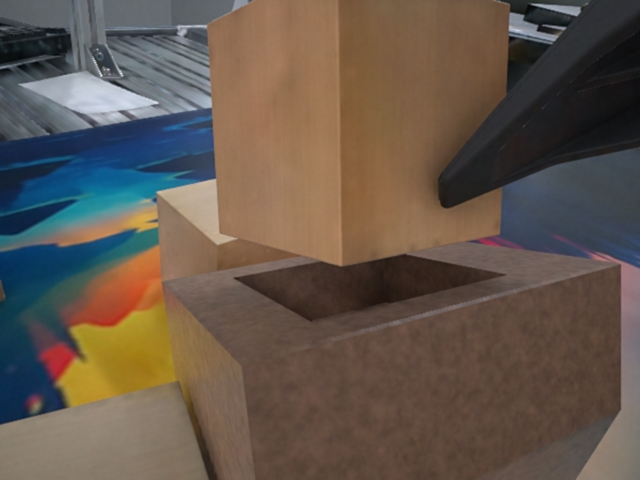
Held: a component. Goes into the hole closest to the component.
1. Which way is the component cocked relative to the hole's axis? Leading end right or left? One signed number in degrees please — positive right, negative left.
-4
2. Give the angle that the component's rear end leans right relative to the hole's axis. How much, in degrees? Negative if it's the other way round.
+4
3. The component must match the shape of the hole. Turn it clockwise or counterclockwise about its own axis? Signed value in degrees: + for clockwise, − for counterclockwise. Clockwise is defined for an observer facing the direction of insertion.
+10
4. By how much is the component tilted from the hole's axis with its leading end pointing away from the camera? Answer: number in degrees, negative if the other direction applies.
+1
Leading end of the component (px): (353, 234)
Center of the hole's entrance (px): (356, 276)
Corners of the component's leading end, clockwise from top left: (218, 233), (360, 215), (500, 235), (341, 267)
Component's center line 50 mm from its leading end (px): (351, 51)
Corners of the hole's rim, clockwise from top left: (232, 277), (382, 249), (508, 274), (312, 322)
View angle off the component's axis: 80 degrees
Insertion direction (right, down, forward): [0.09, 0.98, 0.15]
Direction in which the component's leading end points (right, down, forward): [0.02, 0.98, 0.18]
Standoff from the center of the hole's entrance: 12 mm
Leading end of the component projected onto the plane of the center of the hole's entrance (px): (356, 276)
